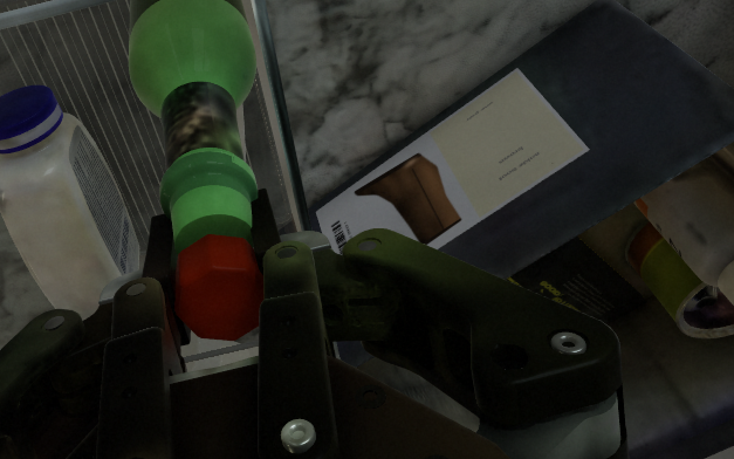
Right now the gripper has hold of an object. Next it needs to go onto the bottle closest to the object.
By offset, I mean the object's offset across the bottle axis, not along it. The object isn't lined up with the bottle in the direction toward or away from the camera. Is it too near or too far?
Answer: Too far

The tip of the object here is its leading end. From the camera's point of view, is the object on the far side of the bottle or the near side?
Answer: The far side

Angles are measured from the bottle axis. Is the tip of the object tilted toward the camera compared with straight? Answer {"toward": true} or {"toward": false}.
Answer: {"toward": false}
